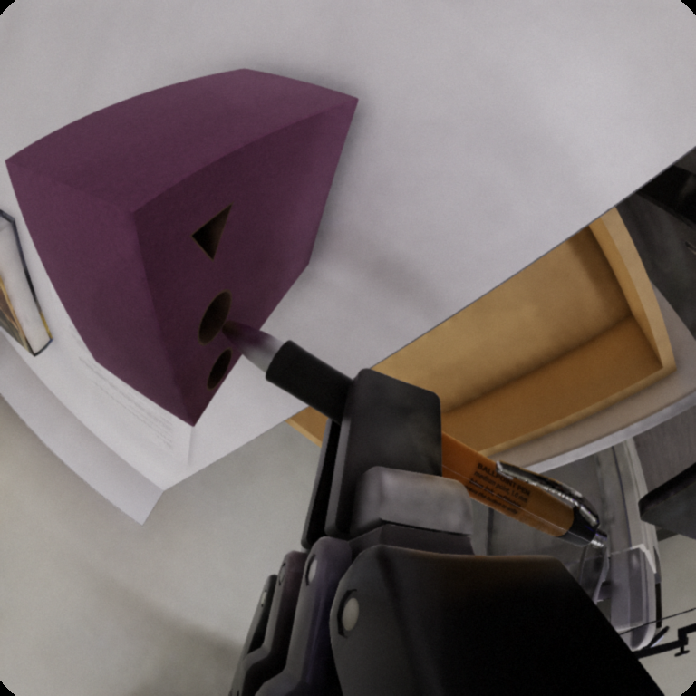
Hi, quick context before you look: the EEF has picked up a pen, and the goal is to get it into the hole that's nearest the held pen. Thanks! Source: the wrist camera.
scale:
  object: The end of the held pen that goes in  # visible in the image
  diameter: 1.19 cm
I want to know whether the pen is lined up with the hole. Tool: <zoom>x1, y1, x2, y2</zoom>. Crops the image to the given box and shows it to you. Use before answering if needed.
<zoom>140, 210, 400, 470</zoom>
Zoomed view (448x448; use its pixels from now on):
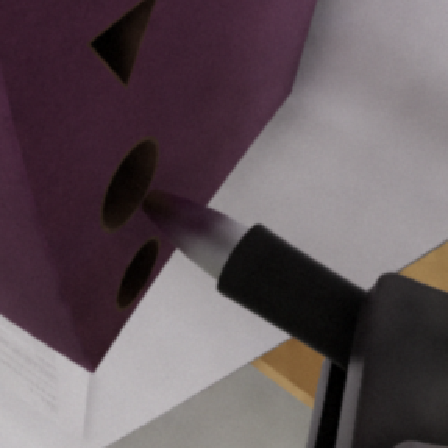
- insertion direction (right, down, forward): [-0.90, -0.44, -0.01]
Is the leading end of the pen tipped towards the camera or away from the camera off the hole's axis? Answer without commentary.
away
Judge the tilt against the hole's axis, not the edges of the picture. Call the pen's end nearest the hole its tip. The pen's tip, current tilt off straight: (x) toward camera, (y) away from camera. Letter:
y
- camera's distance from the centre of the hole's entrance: 8.5 cm
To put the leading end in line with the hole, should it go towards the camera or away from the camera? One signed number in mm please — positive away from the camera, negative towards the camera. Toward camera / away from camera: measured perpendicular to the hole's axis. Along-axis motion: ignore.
-4.9
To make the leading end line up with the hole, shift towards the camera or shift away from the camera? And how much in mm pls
4.9 mm towards
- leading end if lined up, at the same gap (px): [140, 190]
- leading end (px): [148, 199]
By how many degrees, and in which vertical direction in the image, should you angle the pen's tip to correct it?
5° down
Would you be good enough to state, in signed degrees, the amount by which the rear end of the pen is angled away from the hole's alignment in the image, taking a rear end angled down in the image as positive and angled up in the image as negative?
+5°
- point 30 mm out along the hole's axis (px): [314, 278]
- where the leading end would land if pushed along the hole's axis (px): [139, 194]
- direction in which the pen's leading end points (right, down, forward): [-0.86, -0.52, 0.05]
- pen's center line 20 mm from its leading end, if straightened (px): [262, 257]
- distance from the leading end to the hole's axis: 4.9 mm
